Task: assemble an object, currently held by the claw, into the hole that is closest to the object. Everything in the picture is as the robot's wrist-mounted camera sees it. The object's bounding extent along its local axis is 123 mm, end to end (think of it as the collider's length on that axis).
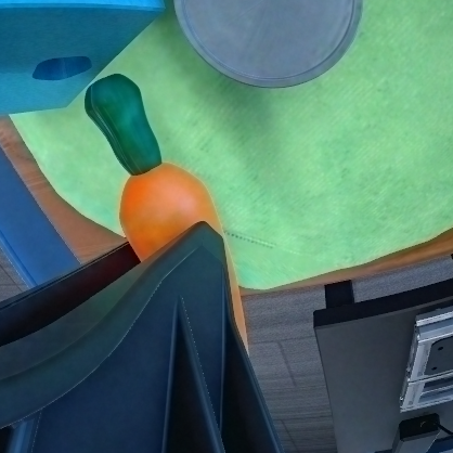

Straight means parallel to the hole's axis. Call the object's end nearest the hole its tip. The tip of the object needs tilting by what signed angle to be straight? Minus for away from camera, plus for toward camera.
-9°
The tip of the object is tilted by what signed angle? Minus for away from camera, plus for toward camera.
+9°
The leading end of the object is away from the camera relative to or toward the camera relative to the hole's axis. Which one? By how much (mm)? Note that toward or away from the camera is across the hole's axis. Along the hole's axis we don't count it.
0.5 mm away
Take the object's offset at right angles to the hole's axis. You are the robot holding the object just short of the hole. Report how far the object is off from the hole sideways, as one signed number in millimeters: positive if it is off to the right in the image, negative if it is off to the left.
+11.4 mm
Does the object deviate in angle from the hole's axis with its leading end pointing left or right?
left
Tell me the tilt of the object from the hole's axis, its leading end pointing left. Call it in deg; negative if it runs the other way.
13
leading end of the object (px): (102, 79)
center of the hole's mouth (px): (61, 68)
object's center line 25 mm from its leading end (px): (137, 154)
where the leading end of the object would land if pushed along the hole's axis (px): (98, 61)
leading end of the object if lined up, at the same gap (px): (64, 86)
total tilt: 16 degrees
